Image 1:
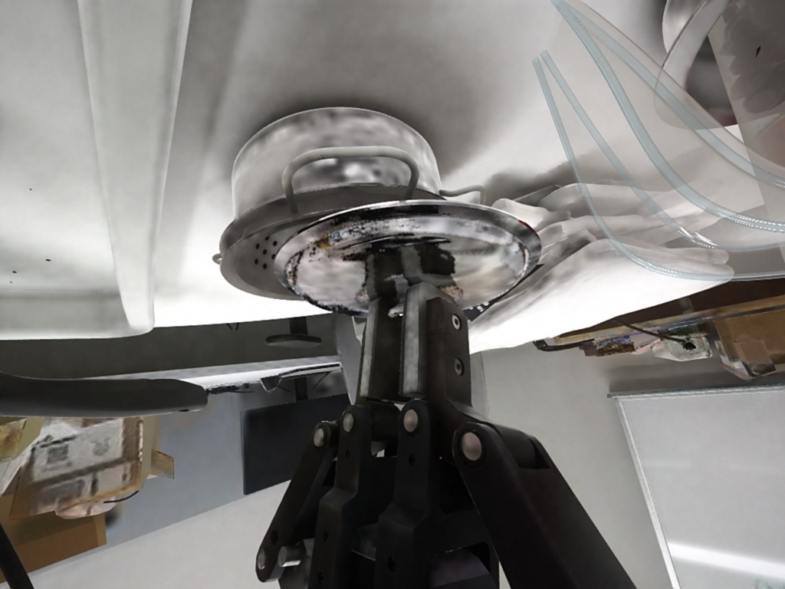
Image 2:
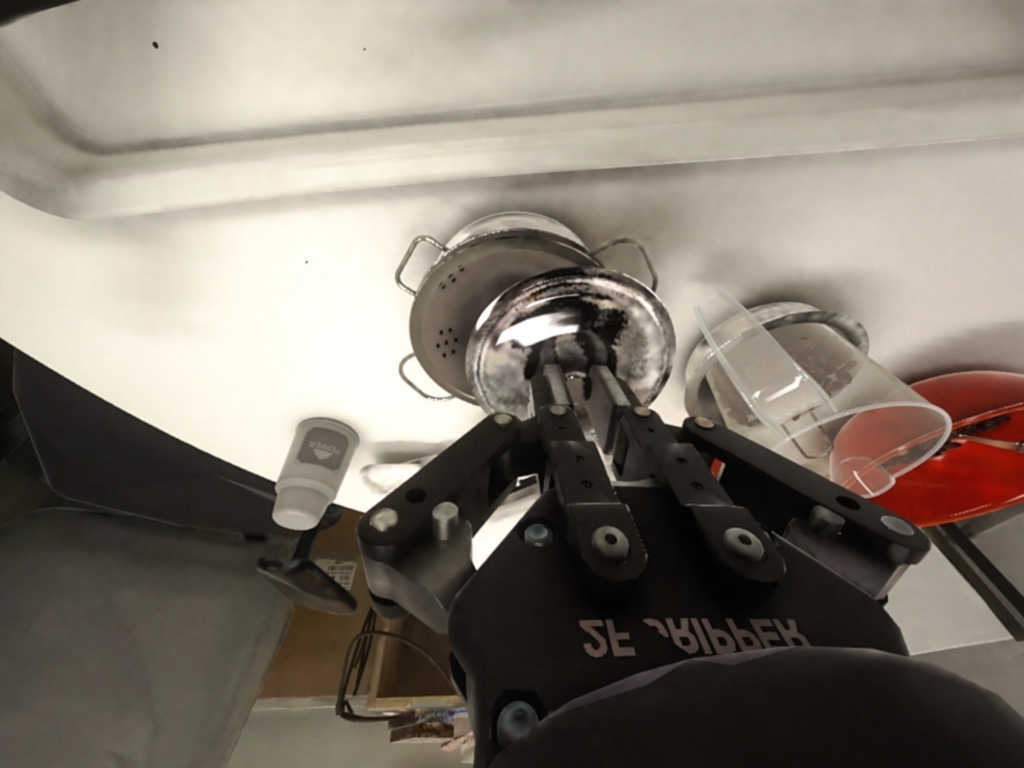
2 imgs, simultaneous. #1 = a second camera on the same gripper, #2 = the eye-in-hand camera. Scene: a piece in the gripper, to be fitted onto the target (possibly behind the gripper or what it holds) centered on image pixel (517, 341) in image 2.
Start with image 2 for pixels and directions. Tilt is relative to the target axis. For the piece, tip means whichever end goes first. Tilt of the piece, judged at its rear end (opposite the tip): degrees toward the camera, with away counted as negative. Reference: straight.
8.0°

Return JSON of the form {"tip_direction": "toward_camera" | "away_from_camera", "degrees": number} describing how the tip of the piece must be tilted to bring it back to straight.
{"tip_direction": "toward_camera", "degrees": 8.0}

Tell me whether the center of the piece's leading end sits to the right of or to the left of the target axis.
Right

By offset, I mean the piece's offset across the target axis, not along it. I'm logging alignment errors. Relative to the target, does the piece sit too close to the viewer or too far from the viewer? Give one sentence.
It sits too far from the viewer.

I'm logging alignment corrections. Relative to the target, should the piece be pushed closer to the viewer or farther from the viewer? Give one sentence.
It should be pushed closer to the viewer.
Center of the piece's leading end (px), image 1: (406, 274)
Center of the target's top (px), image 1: (351, 269)
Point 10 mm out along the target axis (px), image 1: (354, 291)
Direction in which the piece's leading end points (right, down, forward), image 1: [-0.05, -0.95, 0.32]
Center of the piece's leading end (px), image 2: (569, 367)
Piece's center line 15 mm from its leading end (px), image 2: (573, 386)
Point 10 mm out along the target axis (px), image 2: (518, 355)
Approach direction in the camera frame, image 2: [-0.03, -0.70, 0.71]
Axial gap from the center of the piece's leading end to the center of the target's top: 9.9 mm
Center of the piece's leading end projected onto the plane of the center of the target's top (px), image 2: (566, 353)
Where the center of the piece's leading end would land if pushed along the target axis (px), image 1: (401, 250)
